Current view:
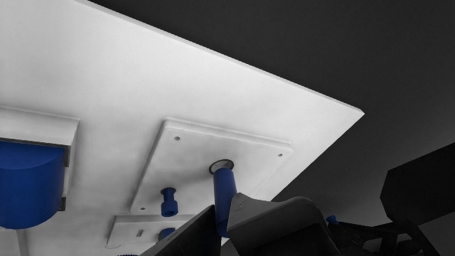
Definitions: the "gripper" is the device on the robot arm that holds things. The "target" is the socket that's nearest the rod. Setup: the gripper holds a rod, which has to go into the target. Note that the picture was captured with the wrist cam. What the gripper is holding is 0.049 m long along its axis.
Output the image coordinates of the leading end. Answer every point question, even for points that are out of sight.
(223, 175)
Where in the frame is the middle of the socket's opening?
(221, 167)
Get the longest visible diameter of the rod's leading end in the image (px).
21
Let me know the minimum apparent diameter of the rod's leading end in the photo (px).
17
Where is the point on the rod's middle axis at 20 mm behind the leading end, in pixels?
(225, 193)
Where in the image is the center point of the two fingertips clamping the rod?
(229, 202)
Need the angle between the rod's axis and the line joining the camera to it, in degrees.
38
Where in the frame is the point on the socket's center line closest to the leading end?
(223, 175)
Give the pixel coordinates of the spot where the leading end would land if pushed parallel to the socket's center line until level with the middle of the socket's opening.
(221, 167)
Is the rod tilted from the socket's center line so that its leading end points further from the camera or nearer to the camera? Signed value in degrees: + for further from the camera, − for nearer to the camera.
21
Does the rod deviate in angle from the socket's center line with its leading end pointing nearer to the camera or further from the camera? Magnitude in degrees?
21° further
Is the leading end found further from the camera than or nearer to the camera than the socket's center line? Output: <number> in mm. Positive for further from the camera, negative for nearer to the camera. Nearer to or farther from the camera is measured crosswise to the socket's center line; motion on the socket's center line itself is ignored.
0
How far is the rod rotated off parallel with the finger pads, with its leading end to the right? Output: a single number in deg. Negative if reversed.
0
